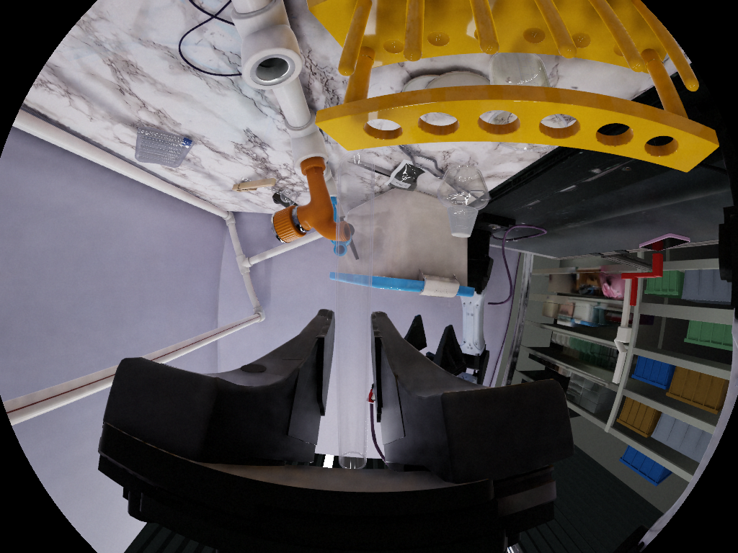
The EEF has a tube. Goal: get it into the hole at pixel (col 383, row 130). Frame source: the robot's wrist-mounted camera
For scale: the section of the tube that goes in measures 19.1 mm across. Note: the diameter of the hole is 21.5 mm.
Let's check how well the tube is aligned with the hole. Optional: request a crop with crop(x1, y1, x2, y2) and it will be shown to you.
crop(240, 120, 420, 300)
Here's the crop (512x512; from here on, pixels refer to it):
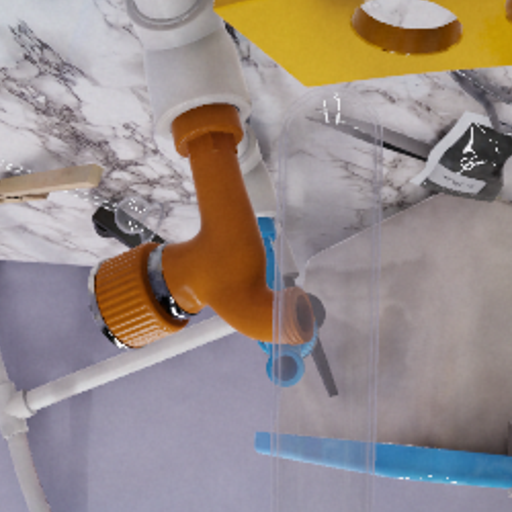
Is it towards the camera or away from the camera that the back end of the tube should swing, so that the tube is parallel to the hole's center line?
Towards
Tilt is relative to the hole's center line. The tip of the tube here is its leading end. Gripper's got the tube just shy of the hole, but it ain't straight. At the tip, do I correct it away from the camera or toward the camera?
Away
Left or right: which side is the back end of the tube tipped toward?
Right
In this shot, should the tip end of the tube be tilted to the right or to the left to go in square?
It should be tilted to the right.
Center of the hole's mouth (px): [406, 27]
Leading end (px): [333, 89]
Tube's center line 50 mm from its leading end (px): [325, 346]
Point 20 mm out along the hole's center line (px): [396, 113]
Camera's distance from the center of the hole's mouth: 15.9 cm
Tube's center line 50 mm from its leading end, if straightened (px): [297, 342]
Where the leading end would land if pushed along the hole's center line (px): [344, 18]
